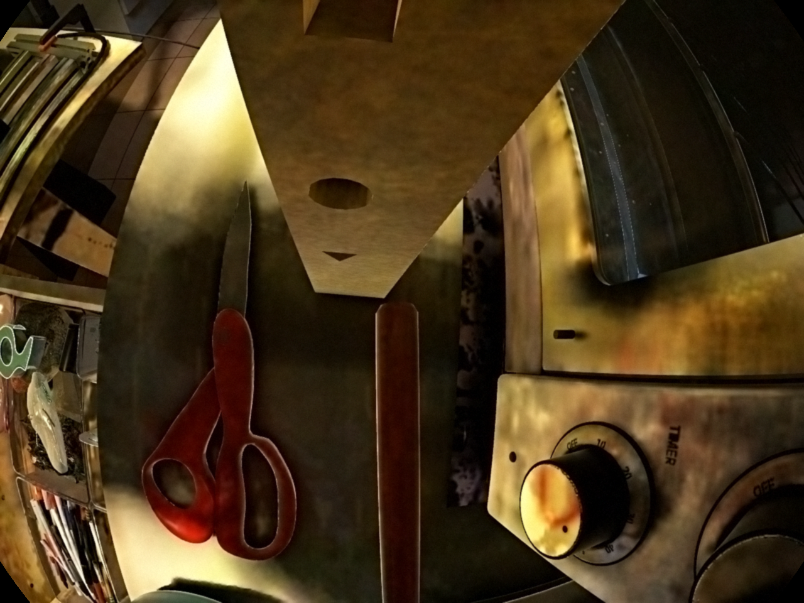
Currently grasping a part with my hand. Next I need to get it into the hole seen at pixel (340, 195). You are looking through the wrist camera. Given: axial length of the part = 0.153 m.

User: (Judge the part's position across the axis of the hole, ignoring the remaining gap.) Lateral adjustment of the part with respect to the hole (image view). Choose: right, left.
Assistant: Left
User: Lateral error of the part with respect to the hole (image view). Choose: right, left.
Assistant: Right
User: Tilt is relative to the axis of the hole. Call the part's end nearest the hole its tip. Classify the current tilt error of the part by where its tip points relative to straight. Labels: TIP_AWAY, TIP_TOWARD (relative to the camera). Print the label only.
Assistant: TIP_AWAY
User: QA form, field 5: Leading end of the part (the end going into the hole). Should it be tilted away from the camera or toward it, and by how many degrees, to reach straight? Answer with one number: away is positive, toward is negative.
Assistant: -2°
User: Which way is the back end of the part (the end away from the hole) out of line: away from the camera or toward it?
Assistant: Toward it
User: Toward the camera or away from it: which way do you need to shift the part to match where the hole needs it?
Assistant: Toward
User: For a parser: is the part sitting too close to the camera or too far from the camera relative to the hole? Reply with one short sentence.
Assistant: It is too far from the camera.
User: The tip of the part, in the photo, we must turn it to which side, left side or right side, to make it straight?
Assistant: right
